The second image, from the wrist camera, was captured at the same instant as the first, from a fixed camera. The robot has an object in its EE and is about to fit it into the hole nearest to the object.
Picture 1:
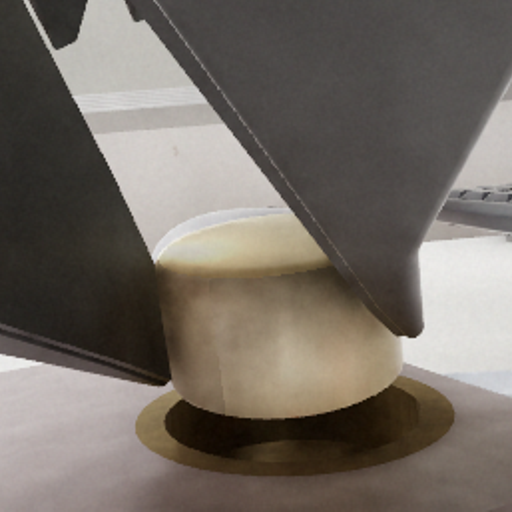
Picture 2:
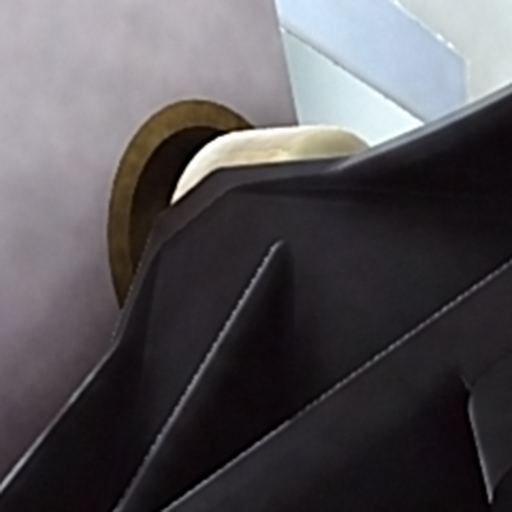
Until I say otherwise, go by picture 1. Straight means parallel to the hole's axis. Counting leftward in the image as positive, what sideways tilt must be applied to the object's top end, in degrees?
-2°
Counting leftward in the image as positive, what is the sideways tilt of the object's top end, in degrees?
2°
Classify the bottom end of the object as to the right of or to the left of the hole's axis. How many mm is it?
Left, 0.2 mm
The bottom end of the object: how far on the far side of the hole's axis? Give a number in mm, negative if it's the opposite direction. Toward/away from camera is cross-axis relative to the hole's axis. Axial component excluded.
-0.6
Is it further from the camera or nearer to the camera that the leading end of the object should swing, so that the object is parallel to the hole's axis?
Nearer
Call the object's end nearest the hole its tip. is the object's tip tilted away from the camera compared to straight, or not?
yes
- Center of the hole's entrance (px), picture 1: (290, 410)
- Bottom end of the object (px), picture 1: (285, 364)
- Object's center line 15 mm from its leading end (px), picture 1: (271, 253)
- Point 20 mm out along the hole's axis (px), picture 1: (277, 258)
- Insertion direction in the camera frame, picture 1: [0.09, 1.00, 0.01]
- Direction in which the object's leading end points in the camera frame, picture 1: [0.14, 0.98, 0.13]
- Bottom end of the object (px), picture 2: (246, 243)
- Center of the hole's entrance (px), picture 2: (214, 243)
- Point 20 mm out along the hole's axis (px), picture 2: (330, 228)
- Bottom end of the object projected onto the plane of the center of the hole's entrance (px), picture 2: (213, 247)
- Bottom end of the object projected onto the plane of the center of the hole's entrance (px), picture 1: (289, 412)
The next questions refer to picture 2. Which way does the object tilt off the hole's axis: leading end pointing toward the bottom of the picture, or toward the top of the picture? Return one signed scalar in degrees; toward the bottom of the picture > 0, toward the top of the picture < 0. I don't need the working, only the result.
-6
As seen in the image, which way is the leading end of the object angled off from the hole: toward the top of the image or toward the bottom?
top
